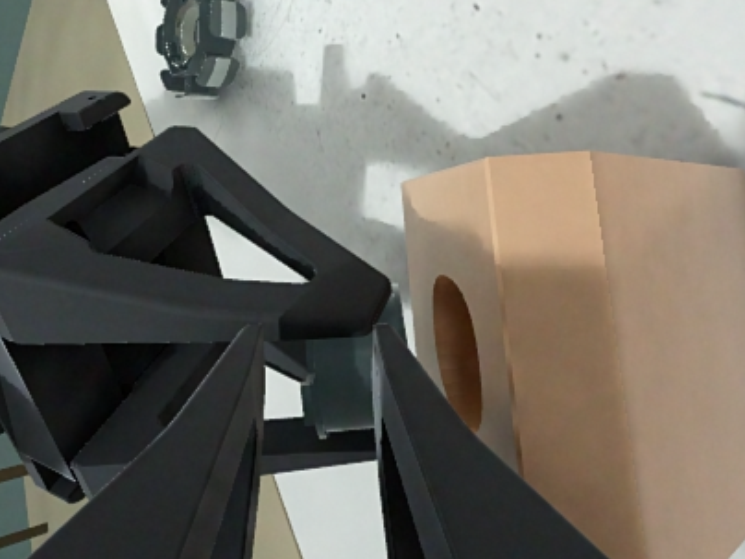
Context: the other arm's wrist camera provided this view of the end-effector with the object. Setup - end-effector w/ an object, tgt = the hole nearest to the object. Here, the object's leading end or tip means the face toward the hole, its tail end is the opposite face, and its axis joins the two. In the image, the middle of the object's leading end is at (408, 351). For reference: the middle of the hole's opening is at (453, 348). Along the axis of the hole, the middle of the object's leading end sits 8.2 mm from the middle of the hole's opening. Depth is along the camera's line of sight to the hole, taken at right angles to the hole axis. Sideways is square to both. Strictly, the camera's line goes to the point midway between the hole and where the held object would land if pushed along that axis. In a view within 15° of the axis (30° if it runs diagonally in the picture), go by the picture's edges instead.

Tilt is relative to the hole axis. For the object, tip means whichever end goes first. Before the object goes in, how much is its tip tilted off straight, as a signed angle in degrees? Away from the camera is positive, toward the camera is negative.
-8.6°

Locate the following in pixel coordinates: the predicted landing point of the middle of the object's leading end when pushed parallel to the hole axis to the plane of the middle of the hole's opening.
(444, 348)

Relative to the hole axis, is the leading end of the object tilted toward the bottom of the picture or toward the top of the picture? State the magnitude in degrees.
1.2 degrees up

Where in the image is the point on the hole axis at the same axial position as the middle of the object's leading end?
(414, 351)

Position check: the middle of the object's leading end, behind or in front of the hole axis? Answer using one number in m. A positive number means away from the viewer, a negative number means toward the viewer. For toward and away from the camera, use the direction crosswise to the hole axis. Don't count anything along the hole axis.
0.008
